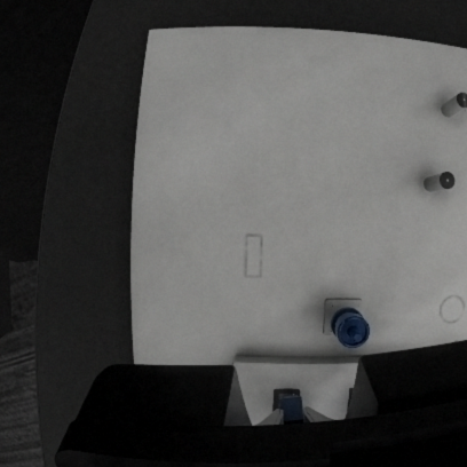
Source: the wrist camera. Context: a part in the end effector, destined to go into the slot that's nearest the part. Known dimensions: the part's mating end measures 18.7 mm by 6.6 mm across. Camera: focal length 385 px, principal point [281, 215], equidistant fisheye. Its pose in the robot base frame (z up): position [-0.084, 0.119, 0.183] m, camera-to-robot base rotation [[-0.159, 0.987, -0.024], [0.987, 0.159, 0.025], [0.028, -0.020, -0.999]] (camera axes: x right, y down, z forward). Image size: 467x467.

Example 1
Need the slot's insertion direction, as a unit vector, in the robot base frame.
[0.00, 0.00, -1.00]
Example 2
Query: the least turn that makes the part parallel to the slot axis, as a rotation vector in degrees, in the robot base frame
[-4, 13, 0]
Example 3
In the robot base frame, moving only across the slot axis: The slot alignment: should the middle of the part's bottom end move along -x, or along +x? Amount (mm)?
0.9 mm +x
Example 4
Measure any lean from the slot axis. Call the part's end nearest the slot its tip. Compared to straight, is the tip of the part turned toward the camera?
No
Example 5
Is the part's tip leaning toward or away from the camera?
It's leaning away from the camera.
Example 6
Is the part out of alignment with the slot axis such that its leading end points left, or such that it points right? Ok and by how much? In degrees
0.5° right
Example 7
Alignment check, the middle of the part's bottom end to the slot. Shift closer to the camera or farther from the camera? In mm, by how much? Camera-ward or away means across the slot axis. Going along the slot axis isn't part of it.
0.2 mm farther
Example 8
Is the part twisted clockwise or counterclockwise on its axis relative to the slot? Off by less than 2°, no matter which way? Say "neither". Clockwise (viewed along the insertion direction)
Counterclockwise
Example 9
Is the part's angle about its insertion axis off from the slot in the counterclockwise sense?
Yes.
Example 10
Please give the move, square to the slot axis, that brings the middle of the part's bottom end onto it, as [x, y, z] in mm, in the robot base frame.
[0.9, -2.8, 0.0]
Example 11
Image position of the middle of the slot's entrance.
[286, 411]
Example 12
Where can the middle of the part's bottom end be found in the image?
[292, 414]
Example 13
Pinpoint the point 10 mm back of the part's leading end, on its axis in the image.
[293, 420]
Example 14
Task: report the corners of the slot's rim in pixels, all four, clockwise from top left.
[278, 393], [294, 393], [293, 428], [277, 428]
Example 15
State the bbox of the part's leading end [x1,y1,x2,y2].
[283, 394, 302, 433]
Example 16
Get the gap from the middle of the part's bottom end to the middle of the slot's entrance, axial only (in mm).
4.0
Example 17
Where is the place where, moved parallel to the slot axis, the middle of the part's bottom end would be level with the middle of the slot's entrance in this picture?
[292, 410]
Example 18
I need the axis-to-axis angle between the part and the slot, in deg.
13.3
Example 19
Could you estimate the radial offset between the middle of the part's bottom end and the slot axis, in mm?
2.9
